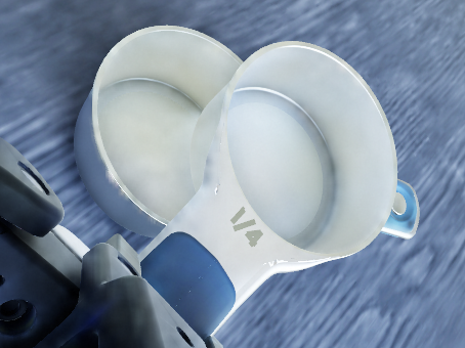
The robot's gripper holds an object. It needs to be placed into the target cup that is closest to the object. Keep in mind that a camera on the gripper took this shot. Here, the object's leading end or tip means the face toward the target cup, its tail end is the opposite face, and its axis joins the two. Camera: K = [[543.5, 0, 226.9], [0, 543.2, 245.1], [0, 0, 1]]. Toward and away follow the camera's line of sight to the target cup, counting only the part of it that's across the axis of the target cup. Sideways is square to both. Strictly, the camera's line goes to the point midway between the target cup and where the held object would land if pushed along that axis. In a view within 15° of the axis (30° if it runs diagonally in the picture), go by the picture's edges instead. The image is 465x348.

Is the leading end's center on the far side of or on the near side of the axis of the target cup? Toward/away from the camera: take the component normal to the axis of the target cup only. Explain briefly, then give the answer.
Leading end at (266, 171), target cup at (197, 128)
Gap along the axis ≈ 7.2 mm
Pushed straight in, it lands at (252, 177)
Its miss has a component of 25.8 px to the far side
Scale that way ≈ 2.51 px/mm
Offset = 25.8 / 2.51 = 10.3 mm
=> Far side
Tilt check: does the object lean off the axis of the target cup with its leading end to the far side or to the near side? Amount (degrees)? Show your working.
Leading end at (266, 171)
20 mm back along its center line: (307, 153)
If it were straight, that would be at (310, 151)
The difference has a component of 3.2 px to the near side
At about 2.54 px/mm, that's 3.2 / 2.54 = 1.3 mm
Its tail end leans asin(1.3 / 20) = 4° that way, so its leading end points to the far side
=> Far side, 4°
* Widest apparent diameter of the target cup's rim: 212 px
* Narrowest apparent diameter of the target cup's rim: 165 px
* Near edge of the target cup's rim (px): (114, 169)
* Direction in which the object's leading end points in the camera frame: [-0.51, 0.14, 0.85]
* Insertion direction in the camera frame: [-0.55, 0.17, 0.82]
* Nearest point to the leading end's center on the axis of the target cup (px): (209, 120)
